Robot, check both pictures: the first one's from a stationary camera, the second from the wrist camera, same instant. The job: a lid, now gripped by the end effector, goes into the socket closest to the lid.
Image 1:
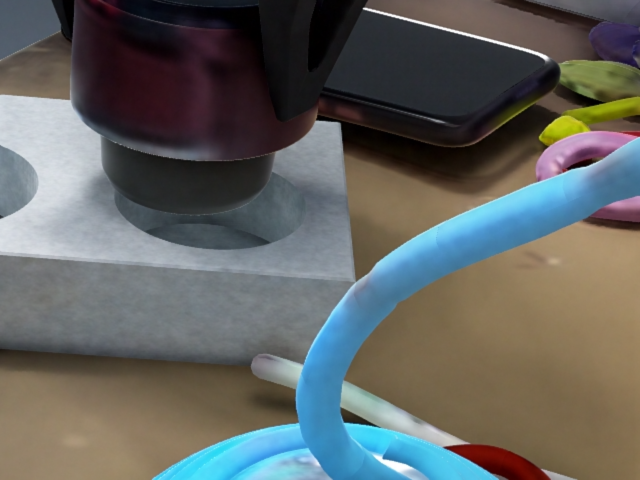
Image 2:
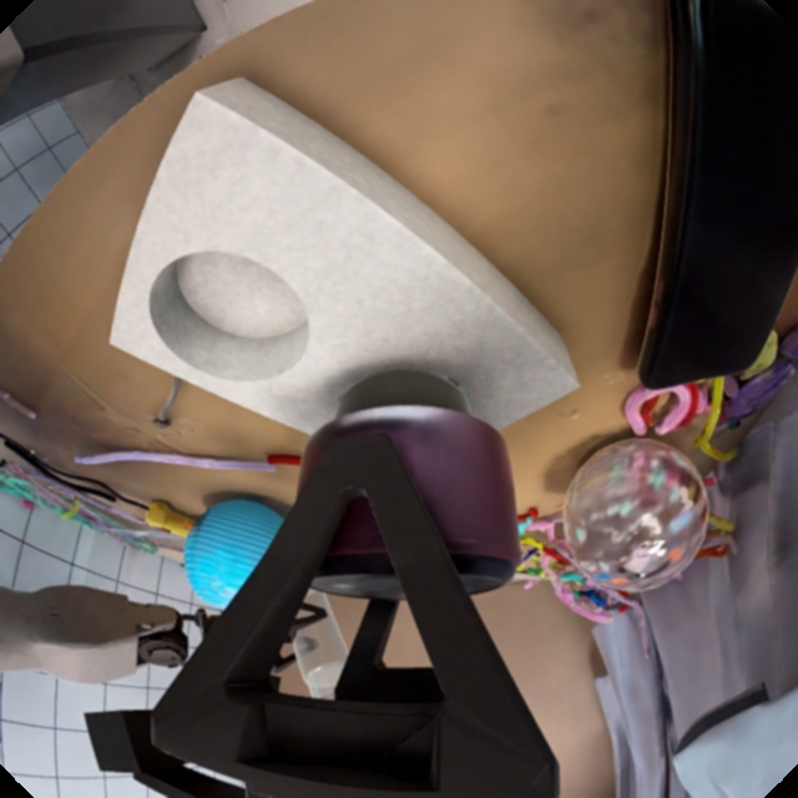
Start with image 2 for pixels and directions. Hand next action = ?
Shift the lid 10.2 mm farther from the camera. Then slide it straight in.
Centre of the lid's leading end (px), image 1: [185, 177]
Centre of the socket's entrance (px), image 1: [210, 200]
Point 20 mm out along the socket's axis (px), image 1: [216, 137]
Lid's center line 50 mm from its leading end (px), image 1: [197, 15]
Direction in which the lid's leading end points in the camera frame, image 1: [-0.10, 0.86, 0.50]
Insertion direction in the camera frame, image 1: [-0.11, 0.87, 0.48]
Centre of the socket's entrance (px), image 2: [404, 416]
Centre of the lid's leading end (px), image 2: [402, 407]
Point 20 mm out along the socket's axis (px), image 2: [405, 461]
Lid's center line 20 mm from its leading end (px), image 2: [402, 456]
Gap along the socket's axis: 3.1 mm
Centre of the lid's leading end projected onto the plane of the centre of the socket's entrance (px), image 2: [402, 400]
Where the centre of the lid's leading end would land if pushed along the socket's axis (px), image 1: [185, 187]
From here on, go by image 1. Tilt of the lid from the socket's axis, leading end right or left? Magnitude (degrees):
0 deg
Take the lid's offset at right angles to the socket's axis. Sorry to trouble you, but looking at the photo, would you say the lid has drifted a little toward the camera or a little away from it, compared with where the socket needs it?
away
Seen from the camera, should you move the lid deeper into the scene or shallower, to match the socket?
Shallower
